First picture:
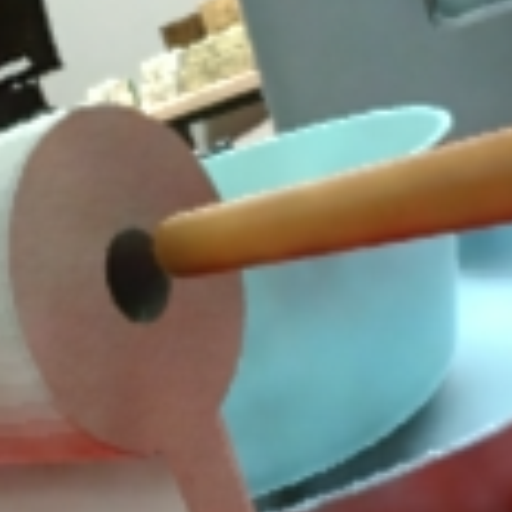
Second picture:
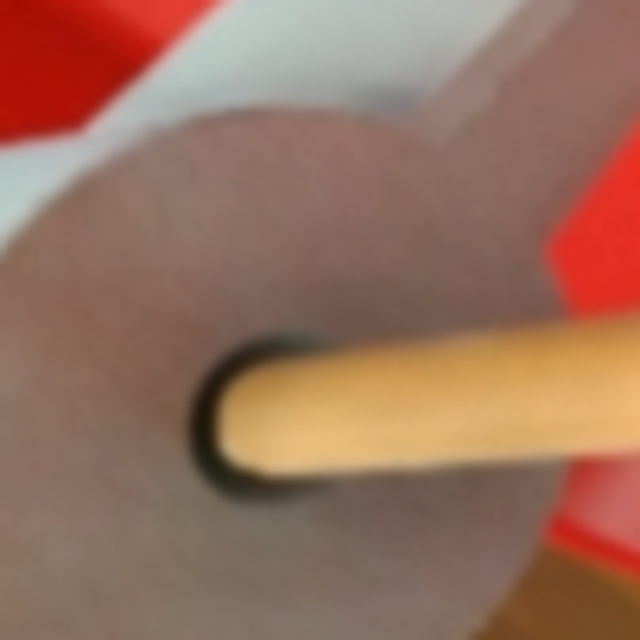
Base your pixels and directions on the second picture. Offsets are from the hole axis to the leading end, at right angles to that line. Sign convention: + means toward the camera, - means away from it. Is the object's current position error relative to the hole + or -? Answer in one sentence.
The error is +.

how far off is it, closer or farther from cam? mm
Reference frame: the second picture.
closer, 2.0 mm

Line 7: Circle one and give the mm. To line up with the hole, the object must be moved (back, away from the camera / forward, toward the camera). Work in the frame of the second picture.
Back, away from the camera, 2.0 mm
